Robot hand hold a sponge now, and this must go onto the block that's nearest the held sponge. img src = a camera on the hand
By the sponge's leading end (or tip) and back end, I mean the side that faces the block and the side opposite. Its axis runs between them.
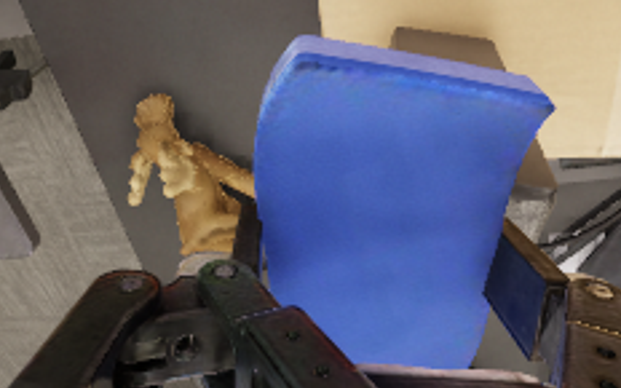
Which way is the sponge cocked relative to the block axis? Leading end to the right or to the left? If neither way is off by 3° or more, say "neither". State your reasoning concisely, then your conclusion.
Leading end at [369, 220]
20 mm back along its center line: [379, 263]
If it were straight, that would be at [368, 266]
The difference has a component of 11.1 px to the right
At about 3.63 px/mm, that's 11.1 / 3.63 = 3.1 mm
Its back end leans asin(3.1 / 20) = 9° that way, so its leading end points to the left
So: left
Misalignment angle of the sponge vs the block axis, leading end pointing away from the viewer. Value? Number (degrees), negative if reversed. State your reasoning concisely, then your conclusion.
If it were straight, the sponge would be seen about 40° from end-on
It's seen about 37° from end-on
Its back end leans 40 - 37 = 3° toward the viewer, so its leading end points away from the viewer
So: 3
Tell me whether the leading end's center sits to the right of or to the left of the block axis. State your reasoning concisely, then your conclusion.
Leading end at [369, 220], block at [466, 216]
Gap along the axis ≈ 11.9 mm
Pushed straight on, it lands at [370, 196]
Its miss has a component of 94.3 px to the left
Scale that way ≈ 3.17 px/mm
Offset = 94.3 / 3.17 = 29.7 mm
So: left
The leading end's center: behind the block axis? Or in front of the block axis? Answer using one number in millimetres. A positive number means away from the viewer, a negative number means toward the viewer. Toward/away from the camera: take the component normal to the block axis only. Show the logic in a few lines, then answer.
Leading end at [369, 220], block at [466, 216]
Gap along the axis ≈ 11.9 mm
Pushed straight on, it lands at [370, 196]
Its miss has a component of 24.2 px toward the viewer
Scale that way ≈ 2.43 px/mm
Offset = 24.2 / 2.43 = 10.0 mm
So: -10.0
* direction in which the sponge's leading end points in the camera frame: [0.04, -0.46, 0.89]
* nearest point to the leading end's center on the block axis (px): [471, 241]
